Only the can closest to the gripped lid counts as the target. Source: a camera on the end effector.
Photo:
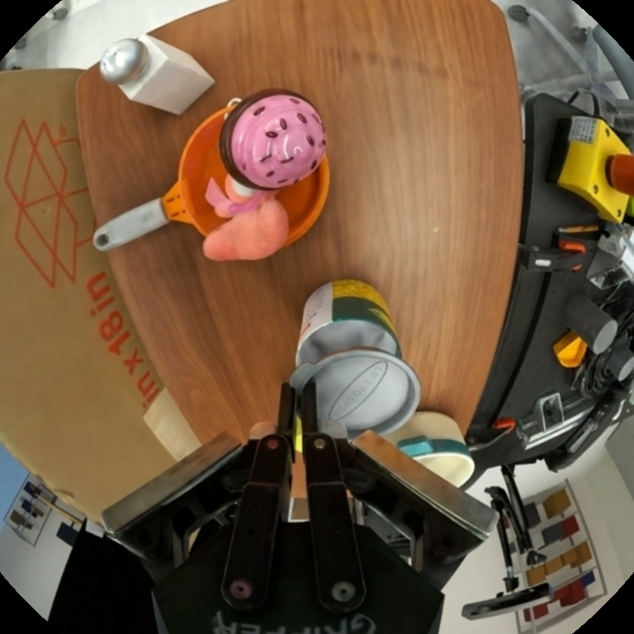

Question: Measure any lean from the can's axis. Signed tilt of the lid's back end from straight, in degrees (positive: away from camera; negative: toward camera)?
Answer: -5.7°

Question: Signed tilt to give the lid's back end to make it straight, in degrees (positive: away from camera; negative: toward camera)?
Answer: +5.7°
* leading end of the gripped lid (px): [356, 392]
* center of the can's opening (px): [349, 363]
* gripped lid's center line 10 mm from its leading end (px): [358, 404]
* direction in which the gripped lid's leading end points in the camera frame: [0.04, -0.42, 0.91]
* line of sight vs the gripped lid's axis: 40.6°
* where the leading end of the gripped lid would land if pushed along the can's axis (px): [354, 363]
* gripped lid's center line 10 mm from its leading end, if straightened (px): [357, 406]
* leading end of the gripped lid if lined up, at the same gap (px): [351, 393]
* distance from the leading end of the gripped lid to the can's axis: 2.7 mm
